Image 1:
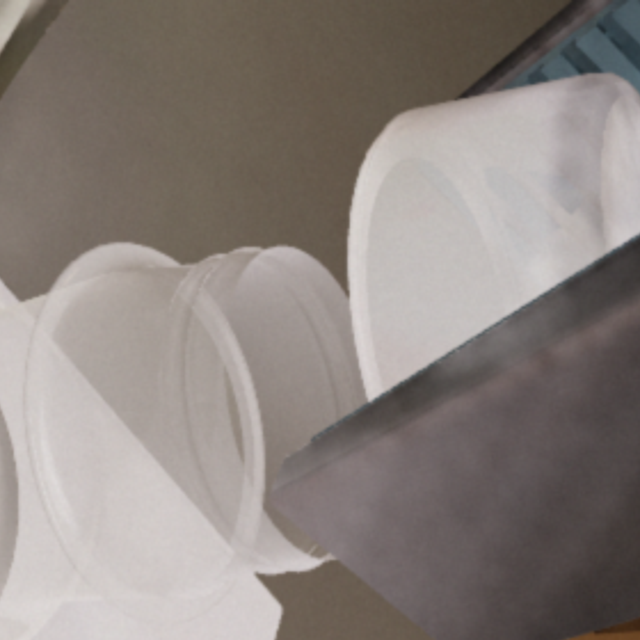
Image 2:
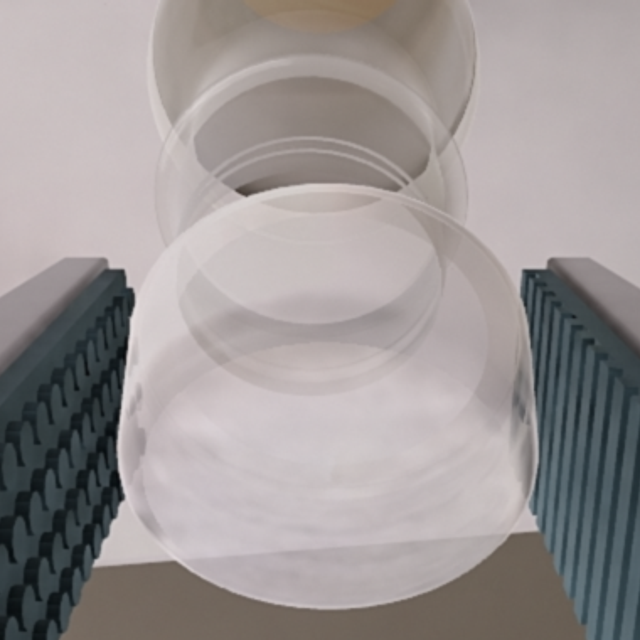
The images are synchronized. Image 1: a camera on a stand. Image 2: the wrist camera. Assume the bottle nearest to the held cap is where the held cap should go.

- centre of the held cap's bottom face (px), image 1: [448, 334]
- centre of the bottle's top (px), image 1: [287, 405]
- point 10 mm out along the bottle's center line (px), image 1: [374, 389]
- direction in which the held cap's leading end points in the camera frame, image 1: [-0.84, 0.15, 0.52]
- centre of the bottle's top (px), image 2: [310, 279]
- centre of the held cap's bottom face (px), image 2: [330, 353]
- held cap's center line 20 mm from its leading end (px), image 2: [327, 487]
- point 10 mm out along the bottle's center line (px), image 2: [308, 328]
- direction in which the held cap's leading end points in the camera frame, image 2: [0.00, -0.72, 0.69]
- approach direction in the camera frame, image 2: [-0.01, -0.70, 0.71]
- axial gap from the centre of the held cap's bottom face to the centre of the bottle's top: 18.7 mm
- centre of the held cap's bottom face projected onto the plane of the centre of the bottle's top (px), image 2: [330, 259]
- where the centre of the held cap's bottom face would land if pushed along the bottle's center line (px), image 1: [281, 368]
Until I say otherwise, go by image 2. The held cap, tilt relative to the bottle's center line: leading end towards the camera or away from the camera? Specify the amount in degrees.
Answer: towards, 1.4 deg
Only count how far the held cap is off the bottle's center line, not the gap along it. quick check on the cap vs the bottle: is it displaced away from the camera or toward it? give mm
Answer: toward the camera, 3.0 mm
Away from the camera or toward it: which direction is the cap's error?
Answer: Toward the camera.
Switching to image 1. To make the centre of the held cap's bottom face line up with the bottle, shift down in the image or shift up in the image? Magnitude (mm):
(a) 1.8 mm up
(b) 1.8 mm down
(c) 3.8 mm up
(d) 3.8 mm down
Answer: d
